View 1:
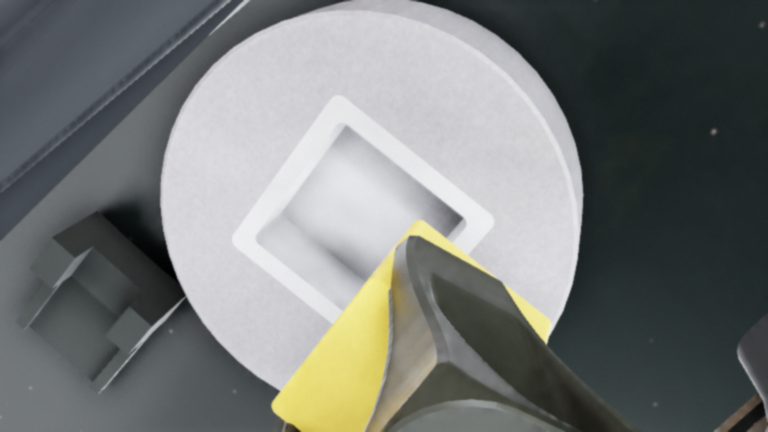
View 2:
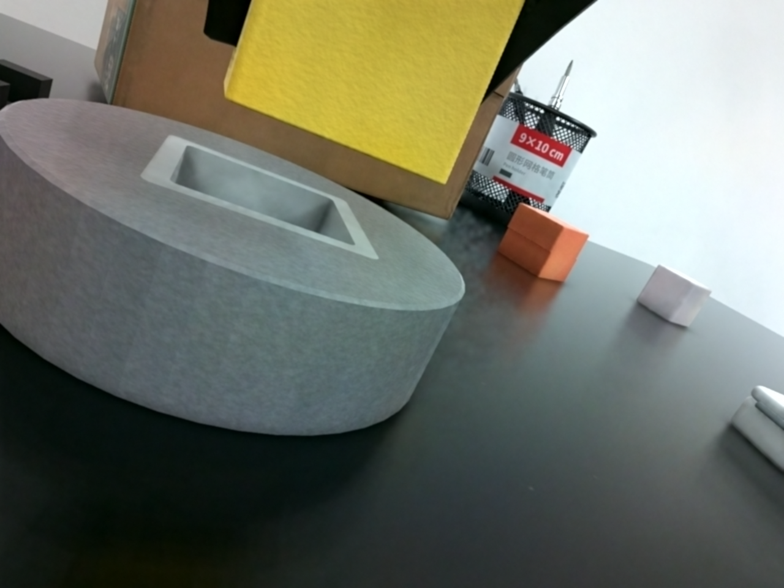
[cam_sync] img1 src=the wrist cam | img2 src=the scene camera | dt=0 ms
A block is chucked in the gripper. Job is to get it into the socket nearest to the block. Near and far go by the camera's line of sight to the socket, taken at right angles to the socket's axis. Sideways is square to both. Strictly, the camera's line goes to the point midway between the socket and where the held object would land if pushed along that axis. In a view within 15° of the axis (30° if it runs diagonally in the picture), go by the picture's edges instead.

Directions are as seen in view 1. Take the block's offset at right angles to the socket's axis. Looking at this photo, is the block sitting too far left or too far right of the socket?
It's sitting too far right.
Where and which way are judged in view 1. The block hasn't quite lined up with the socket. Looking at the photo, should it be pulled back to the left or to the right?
It should be pulled back to the left.
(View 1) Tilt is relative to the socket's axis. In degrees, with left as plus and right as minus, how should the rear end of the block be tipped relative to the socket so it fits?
-2°
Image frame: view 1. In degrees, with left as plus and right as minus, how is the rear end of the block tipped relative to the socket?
+2°
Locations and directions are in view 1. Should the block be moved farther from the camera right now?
No
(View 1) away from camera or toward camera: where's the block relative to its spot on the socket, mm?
away from camera, 0.6 mm
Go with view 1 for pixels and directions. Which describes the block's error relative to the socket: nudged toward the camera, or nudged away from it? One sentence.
It's nudged away from the camera.
